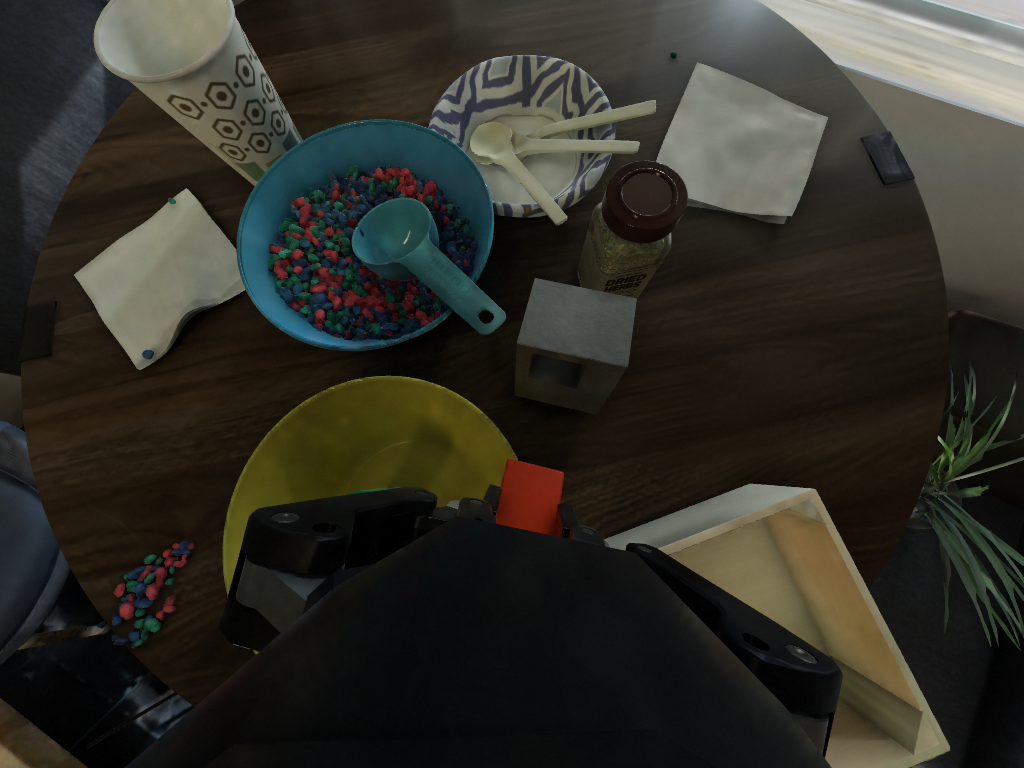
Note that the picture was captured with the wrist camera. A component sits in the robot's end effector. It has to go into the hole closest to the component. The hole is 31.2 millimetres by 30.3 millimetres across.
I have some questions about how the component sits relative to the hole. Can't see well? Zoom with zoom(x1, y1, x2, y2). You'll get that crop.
zoom(470, 290, 750, 570)
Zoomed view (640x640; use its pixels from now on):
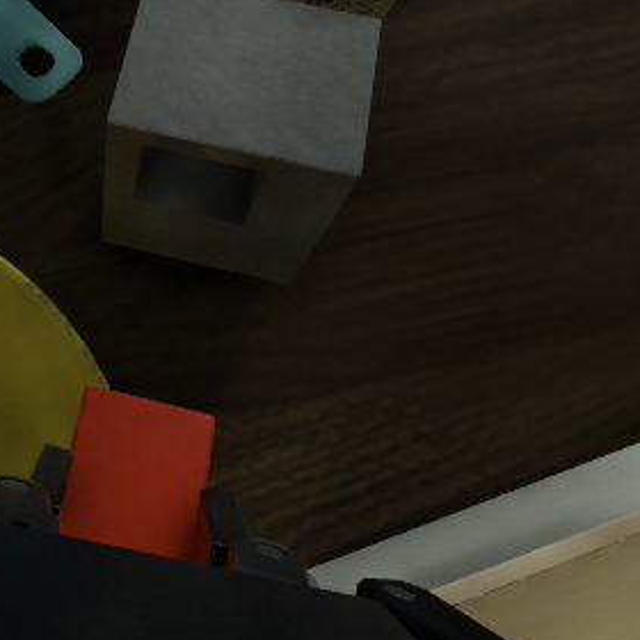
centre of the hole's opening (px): [195, 187]
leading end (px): [142, 426]
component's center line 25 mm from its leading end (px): [120, 535]
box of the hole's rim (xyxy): [133, 144, 266, 225]
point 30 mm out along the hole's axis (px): [171, 296]
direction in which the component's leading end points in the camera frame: [0.21, -0.75, 0.62]
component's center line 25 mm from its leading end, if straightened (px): [117, 540]
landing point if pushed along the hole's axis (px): [193, 194]

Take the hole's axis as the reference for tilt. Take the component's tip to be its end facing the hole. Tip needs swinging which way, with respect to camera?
Toward the camera.

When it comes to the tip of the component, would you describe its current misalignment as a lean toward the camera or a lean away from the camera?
Away

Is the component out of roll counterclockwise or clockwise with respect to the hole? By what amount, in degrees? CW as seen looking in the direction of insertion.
clockwise, 1°

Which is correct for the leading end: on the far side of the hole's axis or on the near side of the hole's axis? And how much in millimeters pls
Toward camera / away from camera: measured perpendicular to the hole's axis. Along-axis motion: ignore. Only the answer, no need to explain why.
far side, 4.2 mm

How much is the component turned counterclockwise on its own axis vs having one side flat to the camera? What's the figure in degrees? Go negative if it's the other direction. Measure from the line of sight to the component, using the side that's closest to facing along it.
-3
